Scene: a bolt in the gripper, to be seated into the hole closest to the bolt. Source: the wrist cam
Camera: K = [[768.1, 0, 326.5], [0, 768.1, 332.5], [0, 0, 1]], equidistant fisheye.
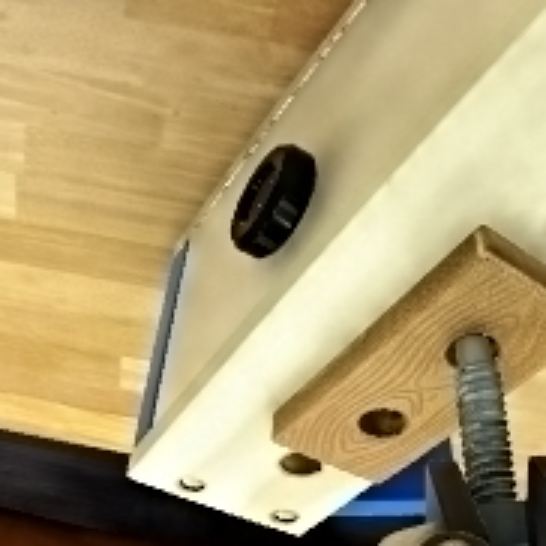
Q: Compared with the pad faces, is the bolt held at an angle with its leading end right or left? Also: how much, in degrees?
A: 0.1° left
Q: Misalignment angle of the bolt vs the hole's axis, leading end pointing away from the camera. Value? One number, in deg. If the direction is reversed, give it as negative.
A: -13.4
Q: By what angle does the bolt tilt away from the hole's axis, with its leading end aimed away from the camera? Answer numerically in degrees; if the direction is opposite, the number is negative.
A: -13.4
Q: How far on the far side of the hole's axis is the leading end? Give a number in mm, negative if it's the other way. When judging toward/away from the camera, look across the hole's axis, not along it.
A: -7
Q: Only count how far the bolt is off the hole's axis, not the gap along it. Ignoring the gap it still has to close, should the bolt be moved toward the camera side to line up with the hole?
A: No
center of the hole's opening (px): (473, 352)
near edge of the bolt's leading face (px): (471, 333)
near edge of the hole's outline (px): (470, 335)
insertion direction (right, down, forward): [0.01, -0.73, 0.68]
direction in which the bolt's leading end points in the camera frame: [-0.03, -0.87, 0.50]
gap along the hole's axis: 2 mm
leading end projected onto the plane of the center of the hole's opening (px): (471, 334)
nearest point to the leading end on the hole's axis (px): (474, 360)
